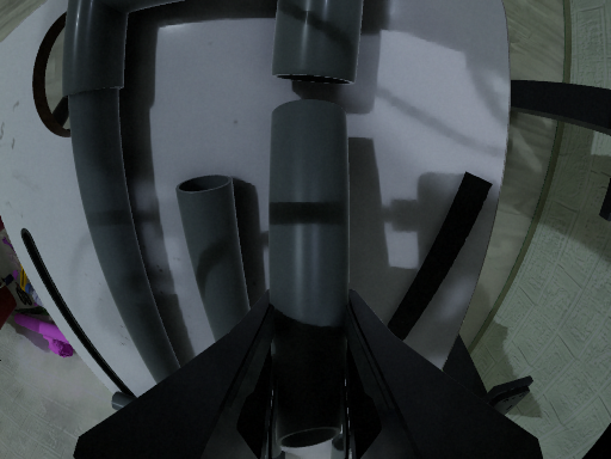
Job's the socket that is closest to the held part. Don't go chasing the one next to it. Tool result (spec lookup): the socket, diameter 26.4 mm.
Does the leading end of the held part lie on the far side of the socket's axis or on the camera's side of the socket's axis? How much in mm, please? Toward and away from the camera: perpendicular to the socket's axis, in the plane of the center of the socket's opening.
Hard to tell from this view: somewhere between 26.0 mm to the camera's side and 2.0 mm to the camera's side. I'd look again from closer, or from another side.

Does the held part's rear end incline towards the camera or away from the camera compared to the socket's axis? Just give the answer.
towards

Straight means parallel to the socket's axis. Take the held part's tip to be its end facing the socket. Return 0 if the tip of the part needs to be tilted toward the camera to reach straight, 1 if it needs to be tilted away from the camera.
0

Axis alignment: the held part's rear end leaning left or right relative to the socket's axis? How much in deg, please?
right, 5°

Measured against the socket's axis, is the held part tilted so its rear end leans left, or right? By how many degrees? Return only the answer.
right, 5°

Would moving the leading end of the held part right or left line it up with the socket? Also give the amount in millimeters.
right, 0.3 mm

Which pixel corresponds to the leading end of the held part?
(308, 116)

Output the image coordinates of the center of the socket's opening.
(313, 78)

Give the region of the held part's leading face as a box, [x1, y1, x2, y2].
[271, 98, 346, 129]

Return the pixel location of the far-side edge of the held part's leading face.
(309, 129)

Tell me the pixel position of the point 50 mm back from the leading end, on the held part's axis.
(309, 261)

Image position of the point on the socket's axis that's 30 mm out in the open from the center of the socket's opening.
(306, 153)

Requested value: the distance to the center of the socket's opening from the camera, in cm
10.8 cm

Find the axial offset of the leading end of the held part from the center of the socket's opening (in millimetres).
14.4 mm

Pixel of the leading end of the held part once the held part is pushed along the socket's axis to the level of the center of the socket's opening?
(312, 76)

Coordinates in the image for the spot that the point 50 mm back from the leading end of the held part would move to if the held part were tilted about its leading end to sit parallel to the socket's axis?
(298, 241)

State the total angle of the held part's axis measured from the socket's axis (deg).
28°
